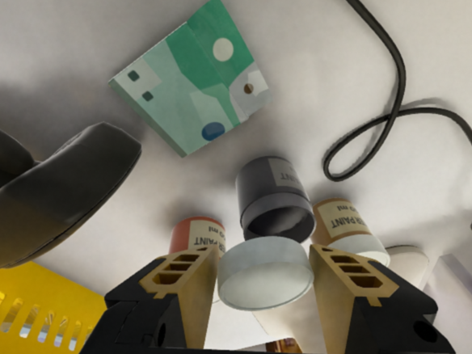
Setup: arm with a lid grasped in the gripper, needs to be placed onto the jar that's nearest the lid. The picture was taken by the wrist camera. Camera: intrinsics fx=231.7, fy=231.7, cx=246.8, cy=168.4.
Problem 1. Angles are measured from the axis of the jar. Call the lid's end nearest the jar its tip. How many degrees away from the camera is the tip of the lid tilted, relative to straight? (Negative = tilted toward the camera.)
2°
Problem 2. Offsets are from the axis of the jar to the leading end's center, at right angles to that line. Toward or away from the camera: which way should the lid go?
Toward the camera
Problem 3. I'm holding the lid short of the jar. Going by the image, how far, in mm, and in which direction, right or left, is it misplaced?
15.6 mm, left
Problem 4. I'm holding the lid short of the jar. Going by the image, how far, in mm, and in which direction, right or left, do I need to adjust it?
15.6 mm, right
